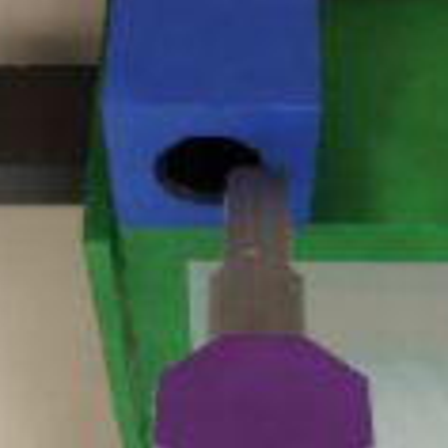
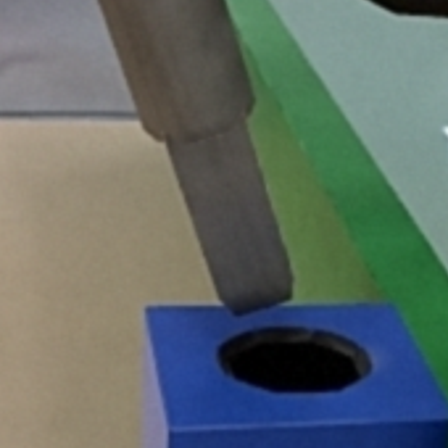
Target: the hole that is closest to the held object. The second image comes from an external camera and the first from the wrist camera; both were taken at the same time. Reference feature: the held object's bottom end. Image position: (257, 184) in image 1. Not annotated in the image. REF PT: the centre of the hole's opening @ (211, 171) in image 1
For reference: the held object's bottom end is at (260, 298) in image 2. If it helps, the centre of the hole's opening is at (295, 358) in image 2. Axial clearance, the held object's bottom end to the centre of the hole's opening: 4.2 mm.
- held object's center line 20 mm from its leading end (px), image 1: (256, 281)
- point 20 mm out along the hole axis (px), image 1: (208, 298)
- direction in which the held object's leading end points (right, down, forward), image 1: [-0.03, -0.67, 0.74]
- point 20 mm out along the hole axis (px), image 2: (307, 178)
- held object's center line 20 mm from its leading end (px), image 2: (203, 125)
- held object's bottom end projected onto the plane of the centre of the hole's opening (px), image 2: (258, 333)
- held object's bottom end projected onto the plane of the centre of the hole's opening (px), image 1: (257, 159)
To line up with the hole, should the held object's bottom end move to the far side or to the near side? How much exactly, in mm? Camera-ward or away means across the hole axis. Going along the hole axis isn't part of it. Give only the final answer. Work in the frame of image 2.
near side, 6 mm
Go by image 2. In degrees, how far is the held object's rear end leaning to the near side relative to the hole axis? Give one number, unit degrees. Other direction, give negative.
+4
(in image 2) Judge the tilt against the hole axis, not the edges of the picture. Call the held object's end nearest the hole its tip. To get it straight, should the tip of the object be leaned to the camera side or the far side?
Lean it 4° to the camera side.
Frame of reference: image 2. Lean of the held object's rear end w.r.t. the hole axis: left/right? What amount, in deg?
left, 18°
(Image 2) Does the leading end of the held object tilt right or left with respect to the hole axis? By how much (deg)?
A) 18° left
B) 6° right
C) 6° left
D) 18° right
D
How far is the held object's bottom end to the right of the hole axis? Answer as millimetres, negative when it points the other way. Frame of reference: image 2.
-4
